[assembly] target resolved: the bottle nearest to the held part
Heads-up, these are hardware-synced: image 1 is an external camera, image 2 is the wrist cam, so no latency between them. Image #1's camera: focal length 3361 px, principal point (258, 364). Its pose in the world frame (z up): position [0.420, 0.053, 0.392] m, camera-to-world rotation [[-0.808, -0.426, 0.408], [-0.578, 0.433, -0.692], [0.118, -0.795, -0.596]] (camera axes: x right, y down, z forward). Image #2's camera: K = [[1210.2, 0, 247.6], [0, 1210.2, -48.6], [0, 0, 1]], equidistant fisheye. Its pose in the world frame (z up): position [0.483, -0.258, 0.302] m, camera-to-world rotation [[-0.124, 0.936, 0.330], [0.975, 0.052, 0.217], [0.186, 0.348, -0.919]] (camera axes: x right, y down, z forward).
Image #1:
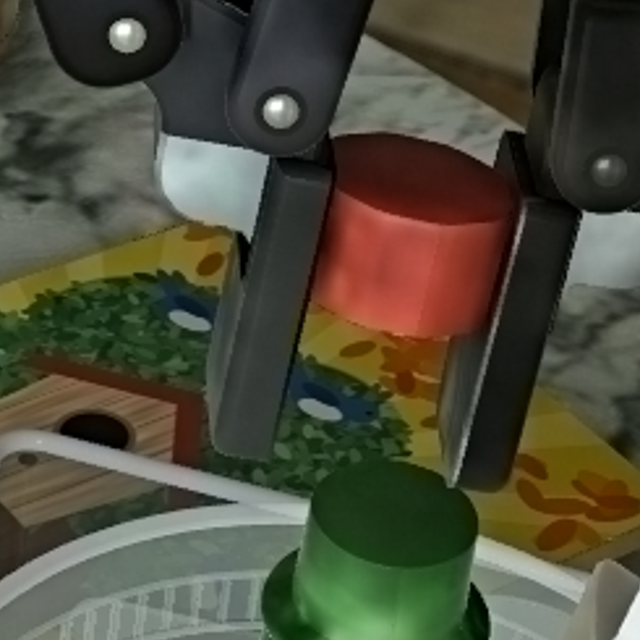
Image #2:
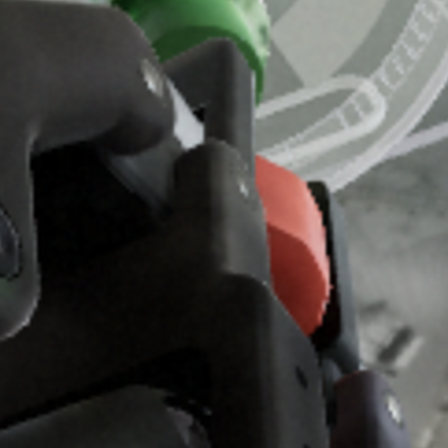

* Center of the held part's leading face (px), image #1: (389, 289)
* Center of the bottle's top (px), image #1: (394, 512)
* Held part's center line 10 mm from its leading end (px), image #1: (409, 211)
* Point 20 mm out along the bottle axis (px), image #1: (419, 378)
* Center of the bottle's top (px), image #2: (198, 87)
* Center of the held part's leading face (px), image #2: (230, 228)
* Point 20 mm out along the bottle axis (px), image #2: (220, 153)
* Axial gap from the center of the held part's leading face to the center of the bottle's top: 29.9 mm
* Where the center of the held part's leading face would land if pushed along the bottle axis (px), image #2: (196, 120)
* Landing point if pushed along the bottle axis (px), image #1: (354, 492)

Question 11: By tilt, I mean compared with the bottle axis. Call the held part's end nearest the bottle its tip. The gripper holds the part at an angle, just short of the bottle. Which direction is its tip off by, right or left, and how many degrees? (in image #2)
Right, 9.7 degrees

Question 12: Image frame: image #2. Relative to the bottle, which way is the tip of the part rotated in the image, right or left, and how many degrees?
Right, 9.7 degrees

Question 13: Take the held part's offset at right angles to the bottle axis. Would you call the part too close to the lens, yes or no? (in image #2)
No

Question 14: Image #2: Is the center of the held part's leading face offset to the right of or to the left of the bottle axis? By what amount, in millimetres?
1.8 mm left

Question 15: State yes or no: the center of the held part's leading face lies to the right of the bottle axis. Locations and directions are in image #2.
No

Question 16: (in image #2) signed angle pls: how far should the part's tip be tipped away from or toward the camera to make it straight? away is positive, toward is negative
-2.8°

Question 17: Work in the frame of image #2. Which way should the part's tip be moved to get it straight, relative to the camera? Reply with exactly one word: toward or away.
toward

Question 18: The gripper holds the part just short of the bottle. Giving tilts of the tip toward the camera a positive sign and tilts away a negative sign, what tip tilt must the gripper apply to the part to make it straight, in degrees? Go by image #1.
-9.4°

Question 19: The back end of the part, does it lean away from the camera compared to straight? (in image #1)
Yes
